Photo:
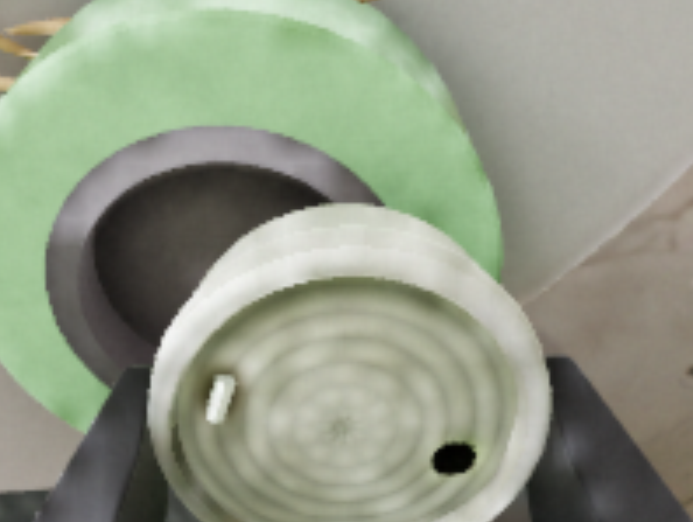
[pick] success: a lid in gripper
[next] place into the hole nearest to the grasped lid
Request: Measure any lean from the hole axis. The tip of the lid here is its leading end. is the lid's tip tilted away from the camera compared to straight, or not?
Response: yes
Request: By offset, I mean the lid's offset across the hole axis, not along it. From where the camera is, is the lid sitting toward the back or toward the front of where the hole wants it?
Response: front
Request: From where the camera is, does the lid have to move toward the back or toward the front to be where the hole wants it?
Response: back
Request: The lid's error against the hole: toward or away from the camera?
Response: Toward
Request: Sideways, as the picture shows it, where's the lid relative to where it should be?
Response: Too far right
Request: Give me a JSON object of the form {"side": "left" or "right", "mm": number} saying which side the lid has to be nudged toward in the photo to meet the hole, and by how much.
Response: {"side": "left", "mm": 18.0}
